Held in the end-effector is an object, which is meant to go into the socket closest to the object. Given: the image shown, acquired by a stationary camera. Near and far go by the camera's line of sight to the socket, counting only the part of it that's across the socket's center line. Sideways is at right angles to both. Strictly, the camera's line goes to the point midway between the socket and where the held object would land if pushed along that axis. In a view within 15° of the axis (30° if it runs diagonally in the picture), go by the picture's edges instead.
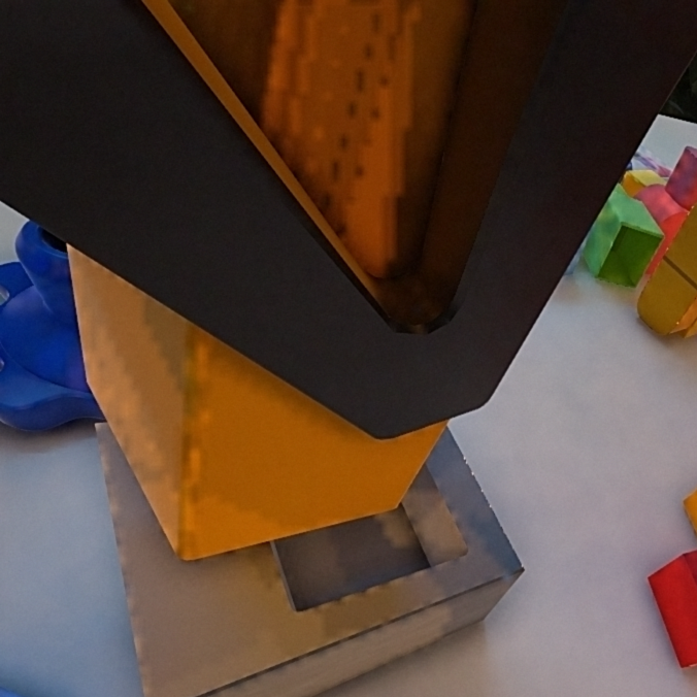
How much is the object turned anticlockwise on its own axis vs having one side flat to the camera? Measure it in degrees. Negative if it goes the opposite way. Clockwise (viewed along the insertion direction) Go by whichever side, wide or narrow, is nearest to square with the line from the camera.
+30

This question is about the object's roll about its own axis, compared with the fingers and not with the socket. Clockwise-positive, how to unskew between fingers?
+10°

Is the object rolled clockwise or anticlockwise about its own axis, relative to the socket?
anticlockwise

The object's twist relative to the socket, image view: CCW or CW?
CCW

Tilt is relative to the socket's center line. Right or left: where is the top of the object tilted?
right

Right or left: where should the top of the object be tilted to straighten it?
left

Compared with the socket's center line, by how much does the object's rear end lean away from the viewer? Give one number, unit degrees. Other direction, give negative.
+4

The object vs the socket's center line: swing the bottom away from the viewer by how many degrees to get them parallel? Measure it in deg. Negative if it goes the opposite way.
+4

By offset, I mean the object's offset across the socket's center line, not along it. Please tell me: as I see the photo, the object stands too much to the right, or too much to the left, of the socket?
Too much to the left

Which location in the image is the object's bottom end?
[264, 452]

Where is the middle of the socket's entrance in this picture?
[361, 508]

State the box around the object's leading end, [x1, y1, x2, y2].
[83, 377, 399, 564]

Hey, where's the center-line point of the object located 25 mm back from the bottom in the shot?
[297, 308]

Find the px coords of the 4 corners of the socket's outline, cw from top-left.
[243, 459], [410, 433], [470, 553], [293, 614]

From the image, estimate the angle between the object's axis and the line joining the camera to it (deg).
44

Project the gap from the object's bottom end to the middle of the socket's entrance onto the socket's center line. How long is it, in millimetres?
13 mm

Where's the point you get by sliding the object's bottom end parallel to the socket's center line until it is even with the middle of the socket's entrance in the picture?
[277, 496]

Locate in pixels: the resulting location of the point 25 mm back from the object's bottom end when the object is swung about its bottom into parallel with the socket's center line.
[218, 300]

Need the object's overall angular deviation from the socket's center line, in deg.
17
